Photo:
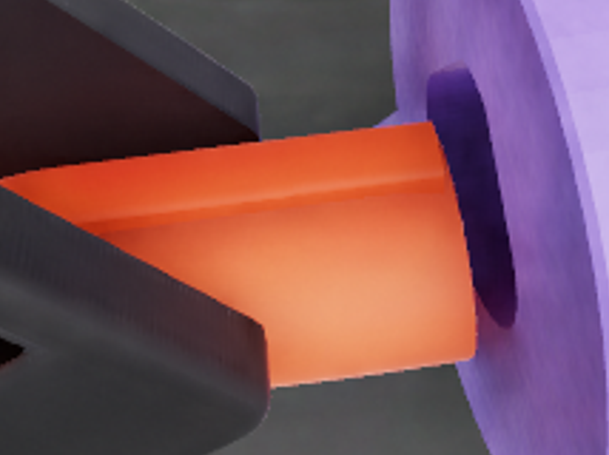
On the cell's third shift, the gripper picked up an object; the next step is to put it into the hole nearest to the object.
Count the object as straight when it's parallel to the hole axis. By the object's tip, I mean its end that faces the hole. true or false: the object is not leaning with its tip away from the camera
true
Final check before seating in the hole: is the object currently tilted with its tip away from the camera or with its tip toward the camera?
It is tilted with its tip 4° toward the camera.
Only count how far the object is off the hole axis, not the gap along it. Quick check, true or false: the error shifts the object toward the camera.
False
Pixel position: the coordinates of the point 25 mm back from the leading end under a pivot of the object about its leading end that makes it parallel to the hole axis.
[170, 285]
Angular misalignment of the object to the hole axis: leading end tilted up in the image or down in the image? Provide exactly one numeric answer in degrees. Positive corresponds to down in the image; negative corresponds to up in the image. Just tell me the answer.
4
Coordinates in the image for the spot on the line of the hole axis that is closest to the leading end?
[449, 186]
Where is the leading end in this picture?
[449, 226]
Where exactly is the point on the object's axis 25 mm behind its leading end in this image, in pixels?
[171, 264]
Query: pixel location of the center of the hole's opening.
[465, 183]
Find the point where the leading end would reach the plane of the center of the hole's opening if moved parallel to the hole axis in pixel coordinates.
[465, 223]
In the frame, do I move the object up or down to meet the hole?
up
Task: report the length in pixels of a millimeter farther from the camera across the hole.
2.7
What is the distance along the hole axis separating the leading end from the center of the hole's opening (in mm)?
2 mm
